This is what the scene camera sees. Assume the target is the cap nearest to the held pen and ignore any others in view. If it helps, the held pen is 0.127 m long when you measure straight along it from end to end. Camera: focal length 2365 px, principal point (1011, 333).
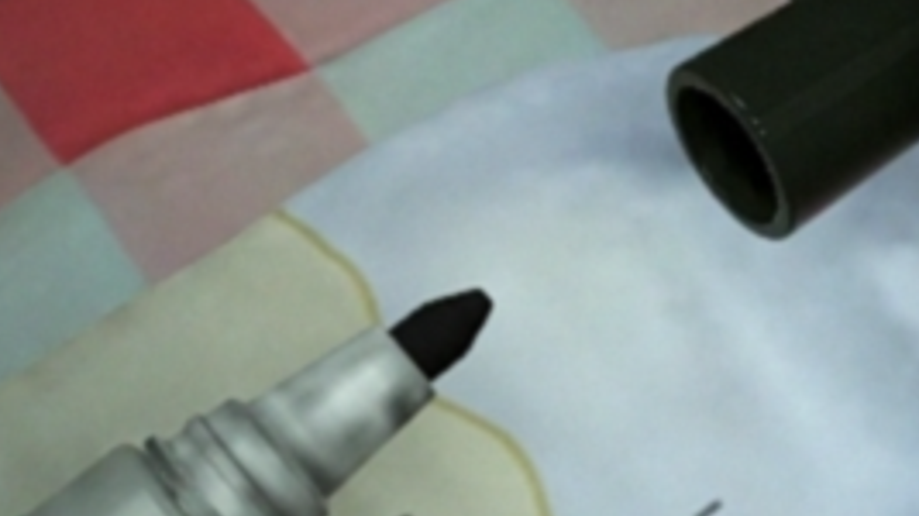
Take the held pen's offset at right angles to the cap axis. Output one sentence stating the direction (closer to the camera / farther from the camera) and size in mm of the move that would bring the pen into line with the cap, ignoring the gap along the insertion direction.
Move it 1.3 mm farther from the camera.
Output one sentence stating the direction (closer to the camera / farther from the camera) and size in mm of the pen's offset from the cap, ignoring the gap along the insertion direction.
The pen is 1.3 mm closer to the camera.
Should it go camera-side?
No.
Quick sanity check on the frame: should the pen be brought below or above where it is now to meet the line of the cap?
Below
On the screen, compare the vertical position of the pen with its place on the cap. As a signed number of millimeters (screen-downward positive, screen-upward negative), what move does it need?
+0.9 mm
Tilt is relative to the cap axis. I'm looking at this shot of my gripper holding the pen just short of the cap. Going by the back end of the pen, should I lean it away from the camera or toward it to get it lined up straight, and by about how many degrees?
Toward the camera, 10°
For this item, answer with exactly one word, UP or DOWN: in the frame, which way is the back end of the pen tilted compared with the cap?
DOWN
